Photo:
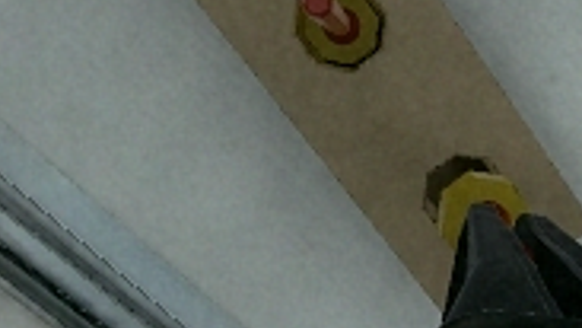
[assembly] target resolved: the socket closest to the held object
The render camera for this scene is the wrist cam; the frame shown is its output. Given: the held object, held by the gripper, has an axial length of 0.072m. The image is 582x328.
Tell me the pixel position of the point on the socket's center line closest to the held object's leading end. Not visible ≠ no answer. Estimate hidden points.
(473, 207)
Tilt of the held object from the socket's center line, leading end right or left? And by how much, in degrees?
Unclear from this view: probably between 32 degrees left and 37 degrees right. A closer look or another angle would help.
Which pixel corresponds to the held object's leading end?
(470, 201)
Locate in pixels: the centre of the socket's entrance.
(466, 196)
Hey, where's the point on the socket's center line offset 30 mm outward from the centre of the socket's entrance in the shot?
(478, 216)
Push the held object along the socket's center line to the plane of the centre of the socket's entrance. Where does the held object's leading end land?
(463, 191)
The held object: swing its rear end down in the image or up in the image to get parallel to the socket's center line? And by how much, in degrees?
Unclear from this view: probably between 60 degrees up and 8 degrees down. A closer look or another angle would help.
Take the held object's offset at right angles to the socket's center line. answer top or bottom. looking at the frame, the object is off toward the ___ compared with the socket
top
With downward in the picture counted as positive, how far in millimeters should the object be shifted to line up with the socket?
+1.8 mm
